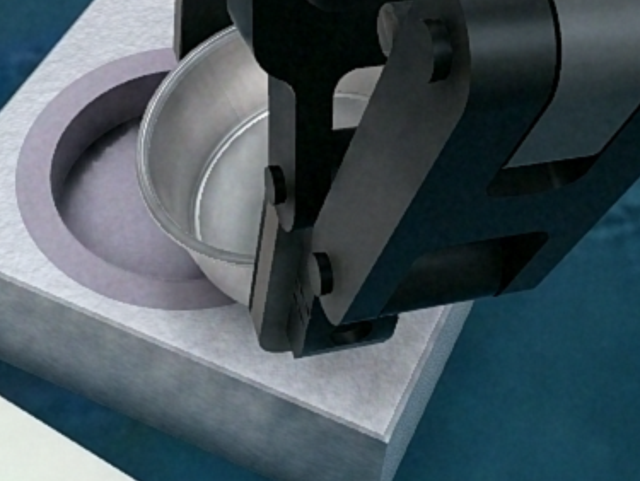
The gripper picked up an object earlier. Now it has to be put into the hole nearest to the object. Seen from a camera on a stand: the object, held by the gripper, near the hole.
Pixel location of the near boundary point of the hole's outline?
(183, 280)

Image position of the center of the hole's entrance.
(187, 167)

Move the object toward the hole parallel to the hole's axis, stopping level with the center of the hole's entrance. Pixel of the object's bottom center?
(315, 228)

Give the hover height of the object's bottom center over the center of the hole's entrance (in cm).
0.88 cm

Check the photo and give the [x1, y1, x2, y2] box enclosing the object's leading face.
[188, 89, 449, 318]

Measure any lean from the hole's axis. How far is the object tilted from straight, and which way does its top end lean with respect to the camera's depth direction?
4 degrees, top end toward the camera

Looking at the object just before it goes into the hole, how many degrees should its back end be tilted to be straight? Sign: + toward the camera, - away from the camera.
-4°

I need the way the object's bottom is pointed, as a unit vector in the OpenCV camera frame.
[0.20, 0.51, 0.83]

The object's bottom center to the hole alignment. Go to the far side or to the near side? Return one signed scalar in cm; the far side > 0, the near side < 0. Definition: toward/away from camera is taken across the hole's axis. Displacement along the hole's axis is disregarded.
1.39

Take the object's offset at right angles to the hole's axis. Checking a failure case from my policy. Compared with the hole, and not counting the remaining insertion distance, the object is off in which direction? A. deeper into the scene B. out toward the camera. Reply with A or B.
B

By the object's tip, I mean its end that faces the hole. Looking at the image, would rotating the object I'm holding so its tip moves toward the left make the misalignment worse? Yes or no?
No

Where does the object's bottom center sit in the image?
(317, 198)

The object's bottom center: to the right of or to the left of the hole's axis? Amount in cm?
Right, 2.31 cm

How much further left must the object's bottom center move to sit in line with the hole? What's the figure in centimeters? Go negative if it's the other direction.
2.31

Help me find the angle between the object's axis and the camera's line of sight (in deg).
35°
